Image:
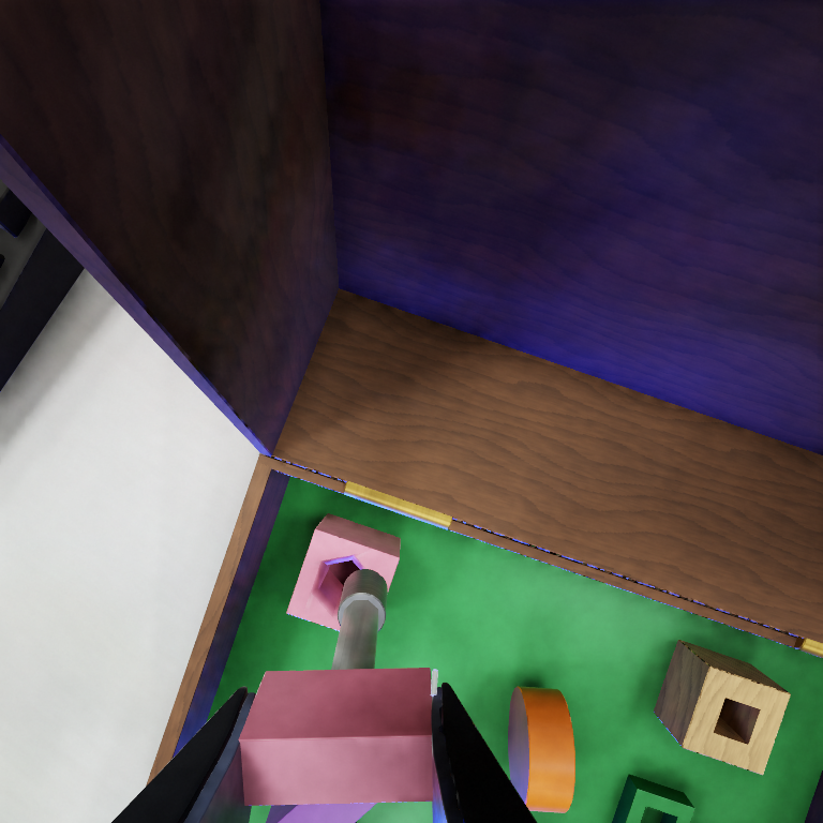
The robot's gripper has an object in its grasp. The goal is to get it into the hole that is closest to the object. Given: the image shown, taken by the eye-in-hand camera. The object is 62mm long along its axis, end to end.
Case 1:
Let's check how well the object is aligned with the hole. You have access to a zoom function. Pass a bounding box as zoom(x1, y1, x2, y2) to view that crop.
zoom(270, 520, 480, 730)
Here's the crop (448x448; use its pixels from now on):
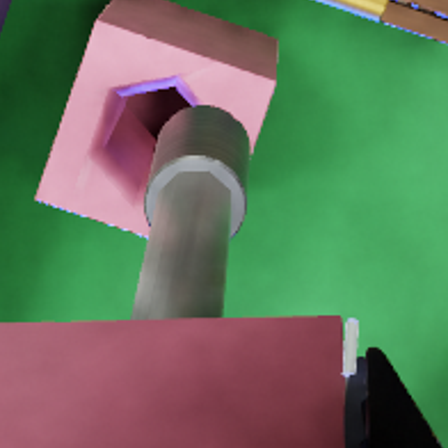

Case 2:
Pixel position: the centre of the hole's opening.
(155, 141)

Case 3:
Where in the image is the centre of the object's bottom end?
(203, 148)

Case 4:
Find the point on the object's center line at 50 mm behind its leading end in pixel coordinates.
(161, 425)

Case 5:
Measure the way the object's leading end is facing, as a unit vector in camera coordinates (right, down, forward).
[-0.01, -0.14, 0.99]

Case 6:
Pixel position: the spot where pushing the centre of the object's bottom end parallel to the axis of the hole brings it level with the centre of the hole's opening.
(213, 106)

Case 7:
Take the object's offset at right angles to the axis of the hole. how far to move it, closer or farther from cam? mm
farther, 6.8 mm

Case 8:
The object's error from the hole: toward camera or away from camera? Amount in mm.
Toward camera, 6.8 mm.

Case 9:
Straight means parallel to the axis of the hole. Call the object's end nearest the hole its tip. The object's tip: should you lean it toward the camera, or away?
away

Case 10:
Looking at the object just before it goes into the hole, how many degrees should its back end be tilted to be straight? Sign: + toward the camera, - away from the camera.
+8°

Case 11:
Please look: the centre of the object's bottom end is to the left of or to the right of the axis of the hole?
right

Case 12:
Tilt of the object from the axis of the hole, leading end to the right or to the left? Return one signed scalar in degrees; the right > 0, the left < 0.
-2

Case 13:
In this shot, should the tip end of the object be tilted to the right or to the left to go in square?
It should be tilted to the right.

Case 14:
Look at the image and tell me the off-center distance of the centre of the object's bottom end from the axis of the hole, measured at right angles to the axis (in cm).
0.92 cm
